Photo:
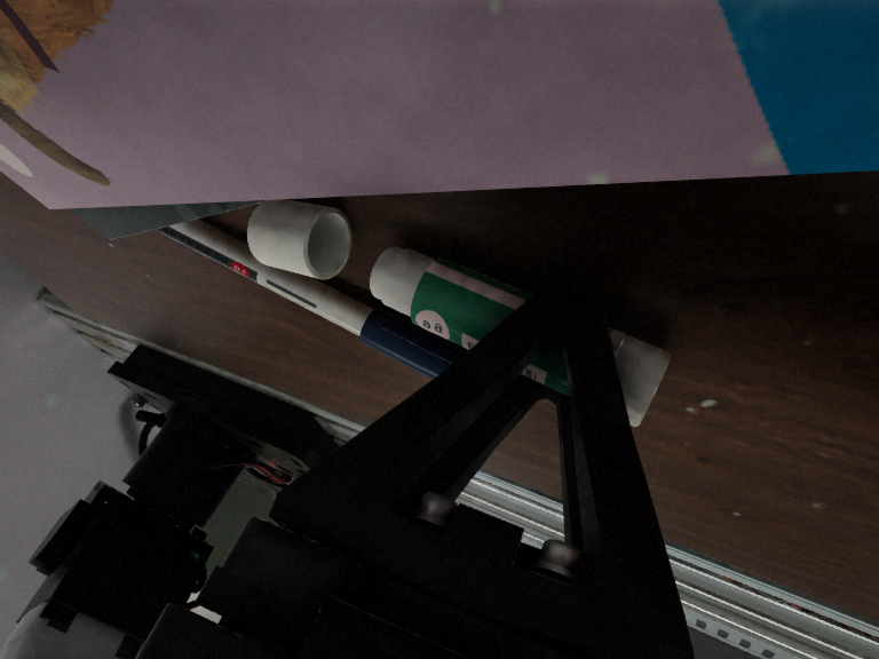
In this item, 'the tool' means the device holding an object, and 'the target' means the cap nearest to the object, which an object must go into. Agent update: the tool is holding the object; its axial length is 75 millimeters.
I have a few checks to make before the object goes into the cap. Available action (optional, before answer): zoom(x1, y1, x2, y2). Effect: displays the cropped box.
zoom(210, 60, 540, 390)
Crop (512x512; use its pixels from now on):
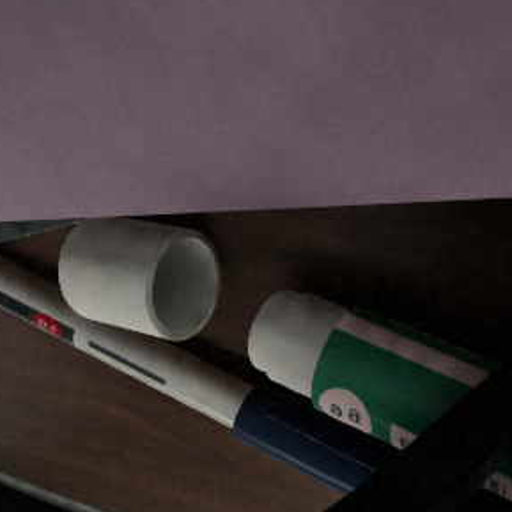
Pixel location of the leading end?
(269, 327)
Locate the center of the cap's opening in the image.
(186, 286)
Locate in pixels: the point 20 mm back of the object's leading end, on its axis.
(368, 371)
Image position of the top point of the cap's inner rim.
(195, 237)
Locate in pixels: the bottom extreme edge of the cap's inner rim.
(176, 333)
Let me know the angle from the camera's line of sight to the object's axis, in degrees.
65 degrees
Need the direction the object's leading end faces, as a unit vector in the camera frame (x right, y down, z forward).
[-0.86, -0.40, 0.31]
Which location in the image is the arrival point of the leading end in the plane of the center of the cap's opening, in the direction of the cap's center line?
(211, 313)
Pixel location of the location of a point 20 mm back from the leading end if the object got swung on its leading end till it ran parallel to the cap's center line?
(367, 350)
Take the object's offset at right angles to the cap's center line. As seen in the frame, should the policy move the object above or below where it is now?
Above
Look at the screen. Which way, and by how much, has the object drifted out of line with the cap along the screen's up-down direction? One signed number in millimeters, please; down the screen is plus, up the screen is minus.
+3.8 mm
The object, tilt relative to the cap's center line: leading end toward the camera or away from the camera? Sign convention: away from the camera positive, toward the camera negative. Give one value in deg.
-9
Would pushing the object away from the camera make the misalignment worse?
Yes
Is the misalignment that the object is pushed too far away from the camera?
Yes
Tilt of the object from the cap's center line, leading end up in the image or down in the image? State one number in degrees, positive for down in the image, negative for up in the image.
-10
